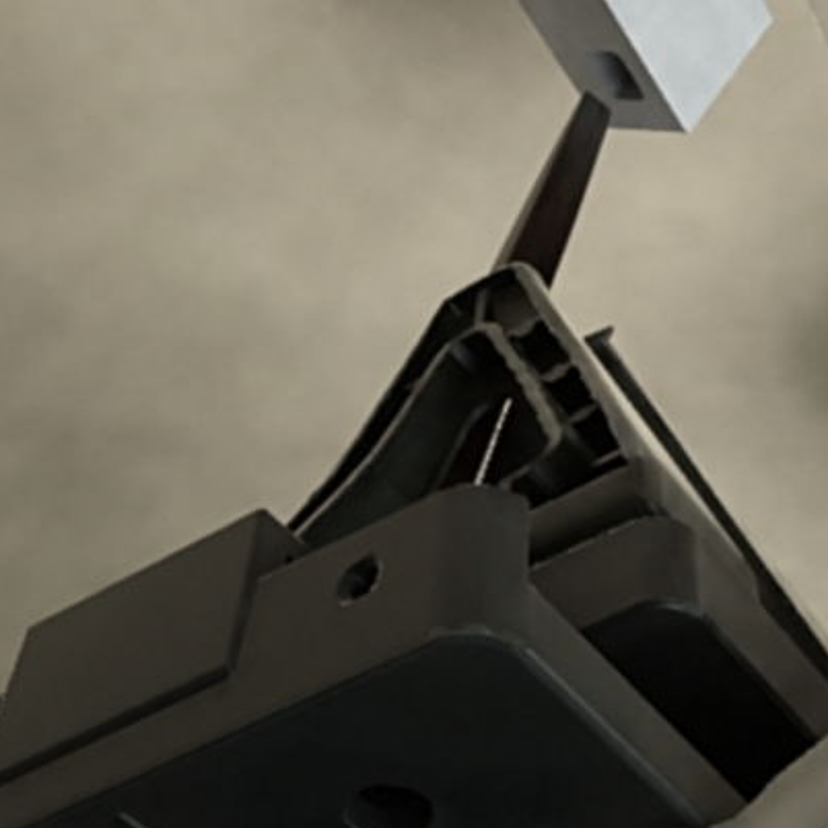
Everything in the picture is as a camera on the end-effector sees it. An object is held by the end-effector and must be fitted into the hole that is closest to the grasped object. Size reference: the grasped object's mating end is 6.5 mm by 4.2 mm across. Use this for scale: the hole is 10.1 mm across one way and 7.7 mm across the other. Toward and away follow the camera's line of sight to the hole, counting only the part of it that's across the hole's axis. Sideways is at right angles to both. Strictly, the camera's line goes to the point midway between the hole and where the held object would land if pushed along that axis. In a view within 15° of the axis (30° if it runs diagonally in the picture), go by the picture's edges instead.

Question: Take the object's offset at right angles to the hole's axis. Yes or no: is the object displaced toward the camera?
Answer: No

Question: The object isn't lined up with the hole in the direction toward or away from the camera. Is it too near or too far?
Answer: Too far

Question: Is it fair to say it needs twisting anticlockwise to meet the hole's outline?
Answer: No

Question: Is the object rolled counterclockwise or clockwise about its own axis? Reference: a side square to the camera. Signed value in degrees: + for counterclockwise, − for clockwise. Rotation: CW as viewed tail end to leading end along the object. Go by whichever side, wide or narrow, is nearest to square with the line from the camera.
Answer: -22.4

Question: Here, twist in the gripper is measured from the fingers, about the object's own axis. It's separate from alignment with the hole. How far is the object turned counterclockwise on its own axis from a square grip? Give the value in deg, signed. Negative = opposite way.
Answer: 15.2

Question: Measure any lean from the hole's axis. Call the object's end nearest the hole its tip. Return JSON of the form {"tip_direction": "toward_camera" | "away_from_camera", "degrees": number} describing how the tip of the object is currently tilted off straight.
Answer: {"tip_direction": "away_from_camera", "degrees": 13.1}
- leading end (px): (598, 101)
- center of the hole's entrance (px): (614, 75)
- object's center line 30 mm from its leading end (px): (534, 247)
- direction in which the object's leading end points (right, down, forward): [0.31, -0.75, 0.59]
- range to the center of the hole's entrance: 23.6 cm
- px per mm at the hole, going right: 6.6
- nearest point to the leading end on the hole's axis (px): (601, 92)
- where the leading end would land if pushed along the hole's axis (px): (611, 84)
